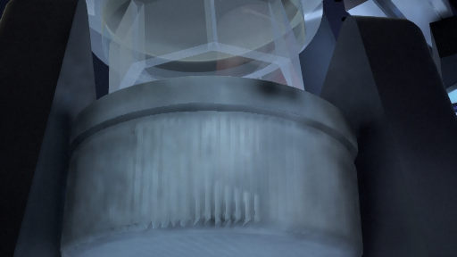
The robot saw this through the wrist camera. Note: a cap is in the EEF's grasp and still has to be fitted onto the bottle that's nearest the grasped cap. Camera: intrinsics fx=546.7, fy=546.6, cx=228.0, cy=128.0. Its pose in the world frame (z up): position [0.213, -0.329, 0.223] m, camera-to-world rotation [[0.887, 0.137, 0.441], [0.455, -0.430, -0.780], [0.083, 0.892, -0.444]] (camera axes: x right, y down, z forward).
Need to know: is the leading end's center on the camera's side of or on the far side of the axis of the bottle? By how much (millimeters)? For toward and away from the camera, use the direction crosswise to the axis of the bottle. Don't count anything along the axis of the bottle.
camera's side, 6.2 mm
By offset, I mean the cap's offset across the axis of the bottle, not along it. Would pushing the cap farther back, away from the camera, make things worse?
No
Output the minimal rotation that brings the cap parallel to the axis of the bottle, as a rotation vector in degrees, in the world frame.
[-1, 4, 0]
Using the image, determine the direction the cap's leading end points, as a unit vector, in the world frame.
[0.07, 0.02, -1.00]
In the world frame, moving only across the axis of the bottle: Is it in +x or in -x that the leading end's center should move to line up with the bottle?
+x
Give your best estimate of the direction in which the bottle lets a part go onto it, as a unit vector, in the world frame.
[0.00, 0.00, -1.00]
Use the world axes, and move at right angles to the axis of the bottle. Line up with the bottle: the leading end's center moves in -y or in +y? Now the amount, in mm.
-y, 5.5 mm
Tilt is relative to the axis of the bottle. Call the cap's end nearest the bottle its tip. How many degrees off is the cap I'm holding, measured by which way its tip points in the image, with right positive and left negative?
4°
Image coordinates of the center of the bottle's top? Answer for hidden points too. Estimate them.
[208, 100]
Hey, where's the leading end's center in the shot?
[213, 150]
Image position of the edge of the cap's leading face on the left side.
[71, 151]
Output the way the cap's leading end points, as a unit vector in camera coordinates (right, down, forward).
[-0.01, -0.89, 0.46]
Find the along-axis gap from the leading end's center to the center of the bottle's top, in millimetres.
9.4 mm
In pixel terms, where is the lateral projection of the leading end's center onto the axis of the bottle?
[214, 173]
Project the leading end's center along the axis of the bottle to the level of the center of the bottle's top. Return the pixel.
[206, 72]
